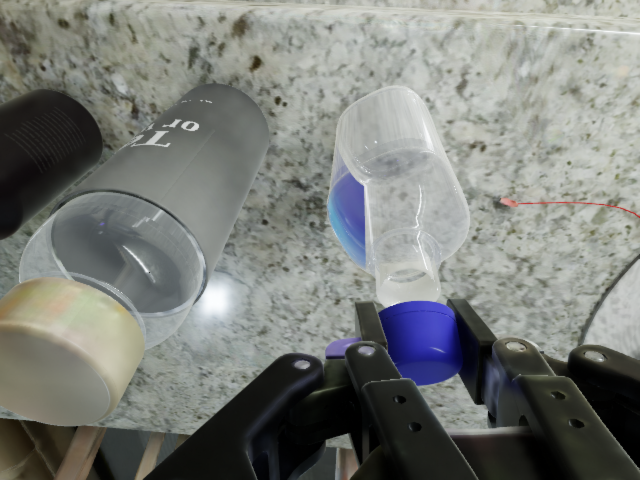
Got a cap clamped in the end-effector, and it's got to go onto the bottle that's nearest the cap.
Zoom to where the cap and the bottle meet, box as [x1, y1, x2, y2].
[360, 250, 540, 430]
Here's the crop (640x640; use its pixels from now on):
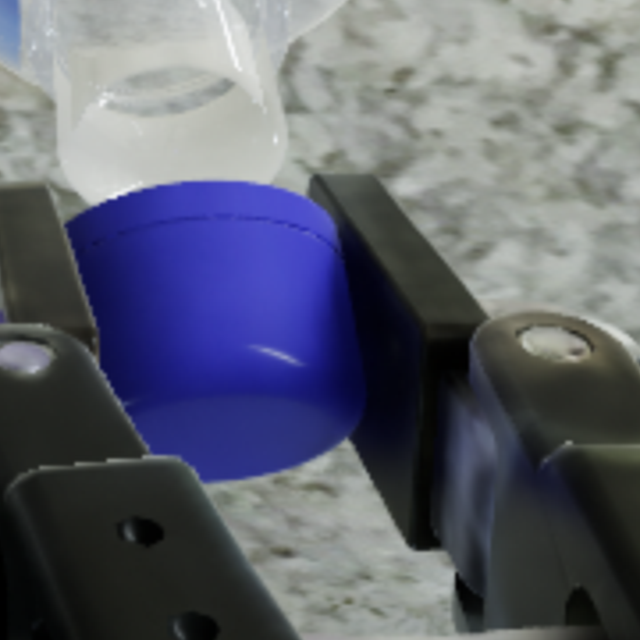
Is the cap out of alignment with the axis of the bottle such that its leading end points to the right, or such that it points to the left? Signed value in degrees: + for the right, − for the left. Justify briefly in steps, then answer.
Leading end at (187, 251)
10 mm back along its center line: (201, 342)
If it were straight, that would be at (198, 324)
The difference has a component of 1.2 px to the right
At about 10.37 px/mm, that's 1.2 / 10.37 = 0.1 mm
Its rear end leans asin(0.1 / 10) = 1° that way, so its leading end points to the left
Answer: -1
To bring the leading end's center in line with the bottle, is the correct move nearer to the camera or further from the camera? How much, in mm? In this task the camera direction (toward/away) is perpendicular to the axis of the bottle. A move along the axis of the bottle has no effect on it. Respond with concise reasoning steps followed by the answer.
Leading end at (187, 251), bottle at (171, 144)
Gap along the axis ≈ 16.4 mm
Pushed straight on, it lands at (172, 146)
Its miss has a component of 1.9 px further from the camera
Scale that way ≈ 6.83 px/mm
Offset = 1.9 / 6.83 = 0.3 mm
Answer: Nearer, 0.3 mm
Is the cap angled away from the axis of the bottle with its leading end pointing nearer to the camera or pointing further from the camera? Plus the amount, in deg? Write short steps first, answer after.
If it were straight, the cap would be seen about 45° from end-on
It's seen about 63° from end-on
Its rear end leans 63 - 45 = 18° further from the camera, so its leading end points nearer to the camera
Answer: Nearer, 18°
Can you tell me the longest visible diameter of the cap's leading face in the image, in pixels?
295 px
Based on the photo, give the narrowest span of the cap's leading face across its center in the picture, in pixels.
134 px
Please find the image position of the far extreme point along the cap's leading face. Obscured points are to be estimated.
(195, 313)
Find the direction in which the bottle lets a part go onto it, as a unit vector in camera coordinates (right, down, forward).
[0.07, -0.56, 0.83]
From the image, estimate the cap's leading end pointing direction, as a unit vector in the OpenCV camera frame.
[-0.01, -0.79, 0.62]
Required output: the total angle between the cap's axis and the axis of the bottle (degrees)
18°
